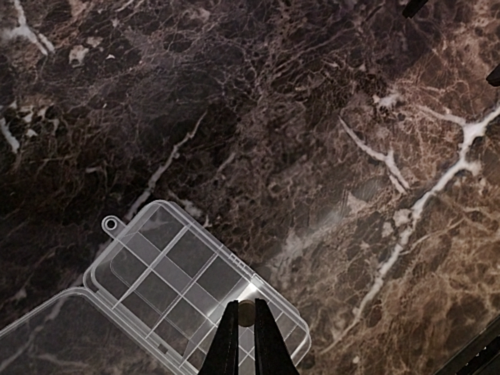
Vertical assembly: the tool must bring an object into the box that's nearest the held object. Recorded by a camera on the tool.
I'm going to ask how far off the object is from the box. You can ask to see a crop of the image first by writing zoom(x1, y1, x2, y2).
zoom(150, 175, 350, 375)
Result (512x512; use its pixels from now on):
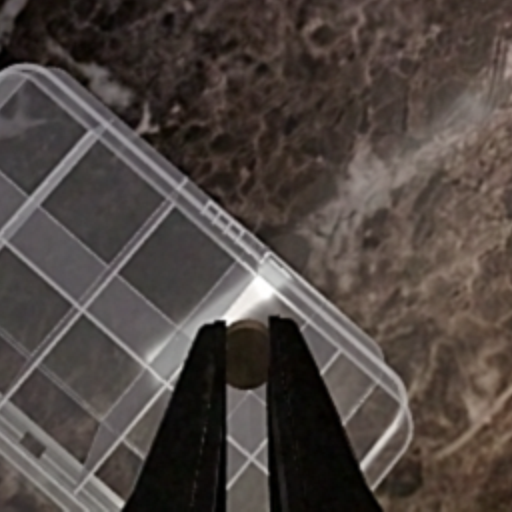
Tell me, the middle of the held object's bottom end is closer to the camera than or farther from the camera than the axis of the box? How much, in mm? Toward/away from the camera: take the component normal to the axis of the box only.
3.4 mm farther
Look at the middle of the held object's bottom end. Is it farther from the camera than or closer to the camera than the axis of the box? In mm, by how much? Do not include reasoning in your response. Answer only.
3.4 mm farther
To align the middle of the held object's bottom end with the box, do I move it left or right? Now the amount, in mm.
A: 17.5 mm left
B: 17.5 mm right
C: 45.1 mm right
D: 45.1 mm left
A
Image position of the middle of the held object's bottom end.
[246, 344]
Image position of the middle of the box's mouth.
[170, 292]
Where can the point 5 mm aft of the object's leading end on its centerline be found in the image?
[246, 361]
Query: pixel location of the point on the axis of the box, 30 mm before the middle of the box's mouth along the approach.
[139, 397]
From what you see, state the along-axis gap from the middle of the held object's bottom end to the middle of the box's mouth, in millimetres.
9.0
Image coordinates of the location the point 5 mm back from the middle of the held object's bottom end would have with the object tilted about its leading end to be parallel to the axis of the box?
[246, 361]
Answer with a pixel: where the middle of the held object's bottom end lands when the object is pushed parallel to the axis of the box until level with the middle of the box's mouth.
[246, 317]
